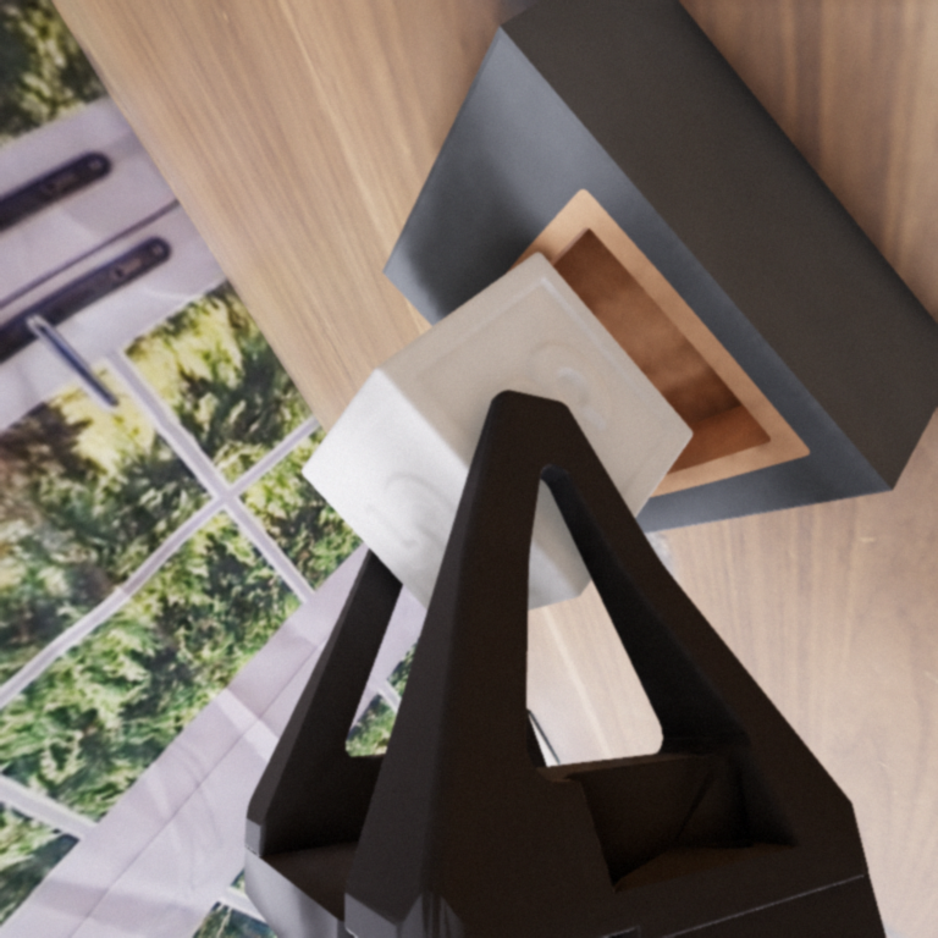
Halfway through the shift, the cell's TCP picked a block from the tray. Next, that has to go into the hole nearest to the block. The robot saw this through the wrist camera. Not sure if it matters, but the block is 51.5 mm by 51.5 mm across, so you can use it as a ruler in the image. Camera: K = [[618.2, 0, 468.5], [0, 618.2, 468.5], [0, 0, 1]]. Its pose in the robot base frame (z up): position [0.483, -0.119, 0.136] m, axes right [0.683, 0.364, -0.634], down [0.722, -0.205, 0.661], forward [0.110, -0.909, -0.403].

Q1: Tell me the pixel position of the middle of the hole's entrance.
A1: (601, 383)

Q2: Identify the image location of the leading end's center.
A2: (550, 393)

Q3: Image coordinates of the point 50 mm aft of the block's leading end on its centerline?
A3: (421, 521)

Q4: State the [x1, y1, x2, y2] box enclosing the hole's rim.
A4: [474, 222, 776, 491]

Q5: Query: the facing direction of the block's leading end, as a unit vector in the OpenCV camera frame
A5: [0.59, -0.58, 0.57]

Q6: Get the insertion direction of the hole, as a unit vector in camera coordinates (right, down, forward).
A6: [0.63, -0.66, 0.40]

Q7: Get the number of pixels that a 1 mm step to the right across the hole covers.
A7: 4.2

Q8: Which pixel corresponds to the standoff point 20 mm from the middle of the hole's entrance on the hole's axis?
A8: (553, 437)

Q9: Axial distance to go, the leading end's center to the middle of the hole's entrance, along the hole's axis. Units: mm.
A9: 7 mm

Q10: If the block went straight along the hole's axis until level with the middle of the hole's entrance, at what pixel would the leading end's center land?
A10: (567, 375)

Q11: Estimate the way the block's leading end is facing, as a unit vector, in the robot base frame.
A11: [0.05, -0.18, -0.98]

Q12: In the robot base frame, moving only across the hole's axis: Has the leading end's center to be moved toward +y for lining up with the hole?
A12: Yes

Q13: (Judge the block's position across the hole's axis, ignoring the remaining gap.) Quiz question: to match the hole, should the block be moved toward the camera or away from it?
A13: Toward it

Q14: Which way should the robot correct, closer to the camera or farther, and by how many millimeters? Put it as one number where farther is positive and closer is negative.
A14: -7 mm

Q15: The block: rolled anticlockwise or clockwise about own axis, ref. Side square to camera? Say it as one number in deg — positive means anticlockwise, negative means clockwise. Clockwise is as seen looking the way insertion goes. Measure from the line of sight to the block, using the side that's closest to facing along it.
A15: -5

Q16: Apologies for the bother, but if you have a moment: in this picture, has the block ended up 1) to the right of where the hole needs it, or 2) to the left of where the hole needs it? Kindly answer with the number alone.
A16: 2

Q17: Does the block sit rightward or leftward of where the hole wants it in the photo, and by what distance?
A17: Leftward, 7 mm

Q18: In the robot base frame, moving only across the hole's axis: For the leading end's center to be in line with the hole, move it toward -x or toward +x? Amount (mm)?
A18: +x, 6 mm

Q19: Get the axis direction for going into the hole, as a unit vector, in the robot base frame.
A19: [0.00, 0.00, -1.00]

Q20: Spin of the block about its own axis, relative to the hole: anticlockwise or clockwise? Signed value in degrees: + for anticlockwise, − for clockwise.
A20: 1

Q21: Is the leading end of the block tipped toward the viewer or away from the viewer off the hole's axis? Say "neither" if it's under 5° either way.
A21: Away
